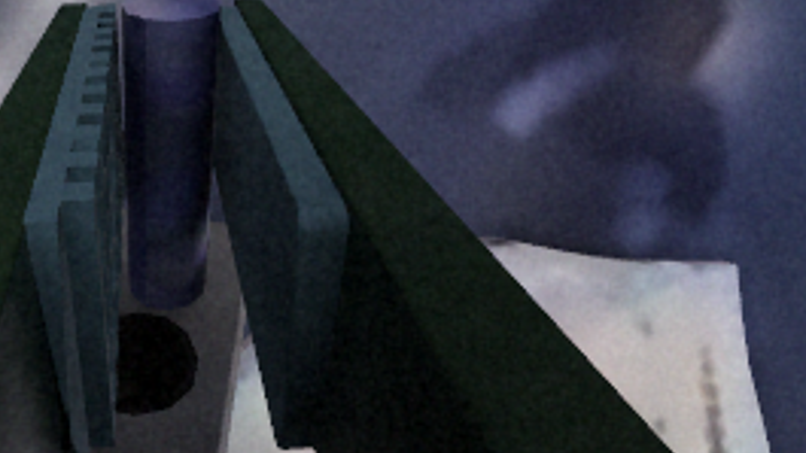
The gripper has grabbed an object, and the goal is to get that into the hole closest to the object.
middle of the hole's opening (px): (137, 358)
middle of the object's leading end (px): (167, 284)
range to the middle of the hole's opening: 10.4 cm
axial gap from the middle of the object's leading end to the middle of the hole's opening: 14.3 mm
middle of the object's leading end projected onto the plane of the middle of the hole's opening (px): (165, 356)
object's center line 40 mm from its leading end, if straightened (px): (175, 34)
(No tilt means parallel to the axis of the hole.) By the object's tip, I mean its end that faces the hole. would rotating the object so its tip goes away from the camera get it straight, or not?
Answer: no
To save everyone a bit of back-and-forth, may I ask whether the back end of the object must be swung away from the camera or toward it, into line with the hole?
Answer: Away
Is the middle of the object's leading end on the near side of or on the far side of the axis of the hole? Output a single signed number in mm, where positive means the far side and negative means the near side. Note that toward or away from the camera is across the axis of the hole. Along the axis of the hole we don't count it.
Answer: 0.5
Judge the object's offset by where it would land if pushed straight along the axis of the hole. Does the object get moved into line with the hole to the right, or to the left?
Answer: left
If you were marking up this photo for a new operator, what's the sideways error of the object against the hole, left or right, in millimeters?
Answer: Right, 4.5 mm
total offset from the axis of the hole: 4.6 mm
